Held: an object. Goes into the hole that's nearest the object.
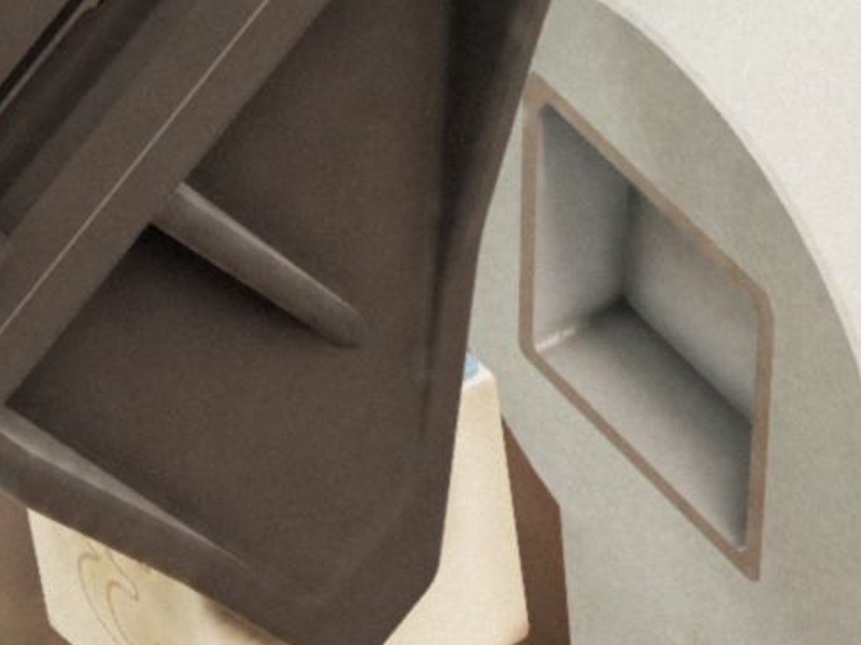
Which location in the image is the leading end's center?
(414, 419)

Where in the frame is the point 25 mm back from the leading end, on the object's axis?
(171, 550)

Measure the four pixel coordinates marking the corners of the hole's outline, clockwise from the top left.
(538, 94), (759, 296), (745, 557), (532, 356)

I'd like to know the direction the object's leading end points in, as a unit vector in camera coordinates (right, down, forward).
[0.79, -0.44, 0.43]

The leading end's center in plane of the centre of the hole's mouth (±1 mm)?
no

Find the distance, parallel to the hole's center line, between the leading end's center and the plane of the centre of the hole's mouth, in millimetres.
22 mm

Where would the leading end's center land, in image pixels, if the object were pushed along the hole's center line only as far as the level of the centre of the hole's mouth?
(620, 310)

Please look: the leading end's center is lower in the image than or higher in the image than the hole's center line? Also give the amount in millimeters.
higher, 2 mm

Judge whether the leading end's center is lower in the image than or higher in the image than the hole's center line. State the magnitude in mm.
higher, 2 mm

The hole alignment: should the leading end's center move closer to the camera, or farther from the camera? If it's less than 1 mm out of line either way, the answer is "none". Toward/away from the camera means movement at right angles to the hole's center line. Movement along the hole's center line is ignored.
closer

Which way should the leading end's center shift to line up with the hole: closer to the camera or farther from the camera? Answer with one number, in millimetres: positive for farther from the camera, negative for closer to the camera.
-2

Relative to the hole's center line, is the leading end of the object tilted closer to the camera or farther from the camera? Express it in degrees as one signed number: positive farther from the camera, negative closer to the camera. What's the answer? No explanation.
-0.8

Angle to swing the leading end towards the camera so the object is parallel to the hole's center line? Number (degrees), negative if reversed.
-0.8

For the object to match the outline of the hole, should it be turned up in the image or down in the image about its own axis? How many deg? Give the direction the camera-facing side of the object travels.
down, 10.2°

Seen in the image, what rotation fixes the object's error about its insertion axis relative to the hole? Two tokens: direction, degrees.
clockwise 10.2

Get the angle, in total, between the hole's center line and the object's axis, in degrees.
0.8°
